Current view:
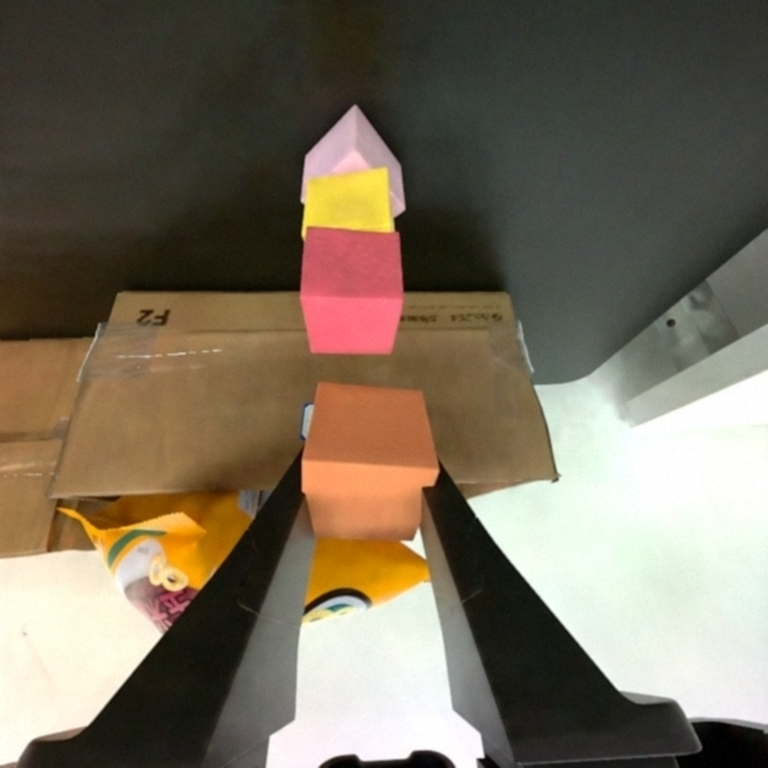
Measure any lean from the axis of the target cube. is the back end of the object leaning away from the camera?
no

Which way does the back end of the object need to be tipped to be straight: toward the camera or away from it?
The back end needs to be tipped away from the camera.

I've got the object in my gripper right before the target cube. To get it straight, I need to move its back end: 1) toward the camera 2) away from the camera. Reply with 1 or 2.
2

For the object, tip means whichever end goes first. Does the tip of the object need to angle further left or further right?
Further left

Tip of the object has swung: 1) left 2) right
2

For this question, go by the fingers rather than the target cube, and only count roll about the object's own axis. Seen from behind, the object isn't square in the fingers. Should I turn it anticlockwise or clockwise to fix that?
anticlockwise

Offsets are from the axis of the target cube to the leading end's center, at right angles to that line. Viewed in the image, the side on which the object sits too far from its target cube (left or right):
Right

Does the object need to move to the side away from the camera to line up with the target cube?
No

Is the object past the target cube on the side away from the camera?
Yes

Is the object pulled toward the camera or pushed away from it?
pushed

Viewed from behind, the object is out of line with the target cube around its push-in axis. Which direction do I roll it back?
Counterclockwise

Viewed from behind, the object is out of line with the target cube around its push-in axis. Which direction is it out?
Clockwise

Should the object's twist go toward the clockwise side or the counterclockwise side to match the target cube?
counterclockwise
